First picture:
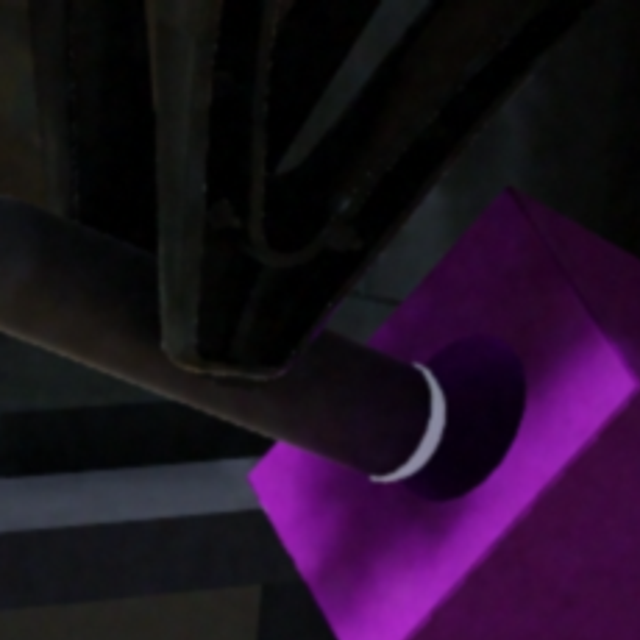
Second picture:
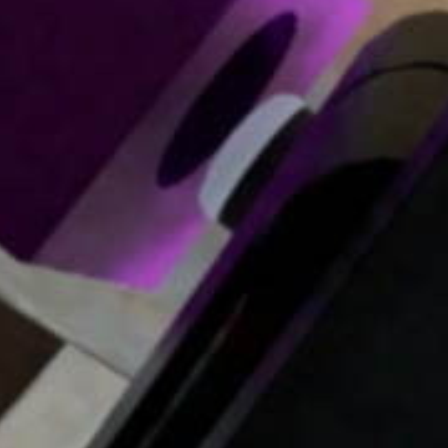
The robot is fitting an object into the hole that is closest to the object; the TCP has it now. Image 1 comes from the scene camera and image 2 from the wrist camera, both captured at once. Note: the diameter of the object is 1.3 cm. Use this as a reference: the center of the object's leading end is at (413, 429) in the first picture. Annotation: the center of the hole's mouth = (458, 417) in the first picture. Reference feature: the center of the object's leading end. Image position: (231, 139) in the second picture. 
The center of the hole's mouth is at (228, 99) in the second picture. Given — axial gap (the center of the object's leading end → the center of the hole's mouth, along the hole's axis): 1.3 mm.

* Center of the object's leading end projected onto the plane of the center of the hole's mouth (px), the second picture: (219, 130)
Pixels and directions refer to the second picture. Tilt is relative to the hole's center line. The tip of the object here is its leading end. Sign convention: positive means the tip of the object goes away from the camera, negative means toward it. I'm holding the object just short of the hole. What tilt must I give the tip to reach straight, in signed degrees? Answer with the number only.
4
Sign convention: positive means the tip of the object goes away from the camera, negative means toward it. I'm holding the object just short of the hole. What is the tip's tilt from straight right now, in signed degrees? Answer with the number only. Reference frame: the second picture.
-4
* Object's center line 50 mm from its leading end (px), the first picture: (54, 282)
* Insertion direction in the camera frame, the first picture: [0.66, 0.33, 0.68]
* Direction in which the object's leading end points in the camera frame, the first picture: [0.70, 0.28, 0.66]
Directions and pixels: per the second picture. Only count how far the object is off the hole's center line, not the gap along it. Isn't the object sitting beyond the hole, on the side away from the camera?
Yes
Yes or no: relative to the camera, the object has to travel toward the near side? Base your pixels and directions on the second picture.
Yes
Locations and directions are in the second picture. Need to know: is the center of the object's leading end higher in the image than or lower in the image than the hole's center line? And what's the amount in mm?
Lower, 2.6 mm
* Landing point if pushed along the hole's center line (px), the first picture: (421, 433)
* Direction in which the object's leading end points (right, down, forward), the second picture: [-0.80, -0.59, 0.13]
